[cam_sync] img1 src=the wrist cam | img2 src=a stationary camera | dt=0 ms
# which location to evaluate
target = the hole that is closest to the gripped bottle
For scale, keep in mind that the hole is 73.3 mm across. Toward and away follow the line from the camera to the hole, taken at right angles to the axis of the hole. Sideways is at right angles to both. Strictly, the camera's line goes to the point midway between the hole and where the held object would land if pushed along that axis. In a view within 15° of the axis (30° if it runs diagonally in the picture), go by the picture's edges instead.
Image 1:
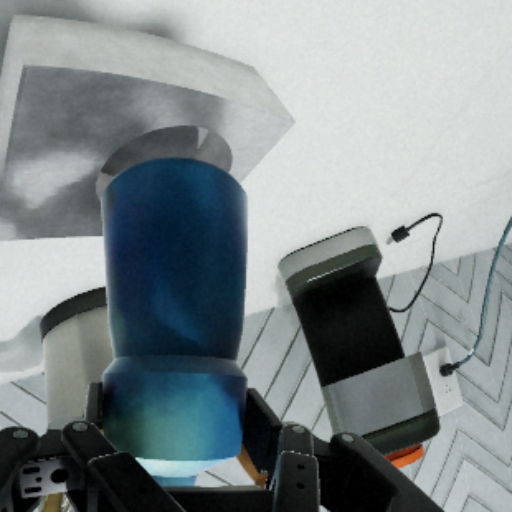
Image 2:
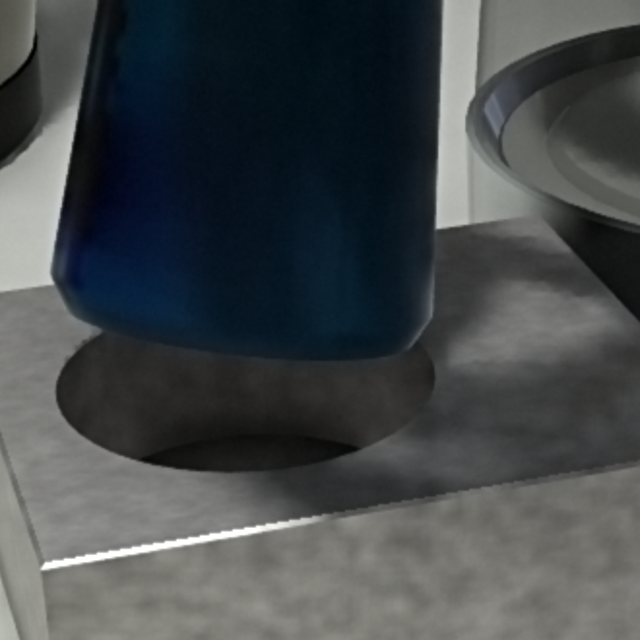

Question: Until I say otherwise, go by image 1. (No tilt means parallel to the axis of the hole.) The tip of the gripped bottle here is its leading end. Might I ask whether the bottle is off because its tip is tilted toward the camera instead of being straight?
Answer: Yes
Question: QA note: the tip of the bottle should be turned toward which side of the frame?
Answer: Left
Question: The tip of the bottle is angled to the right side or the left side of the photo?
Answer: It is angled to the right side.
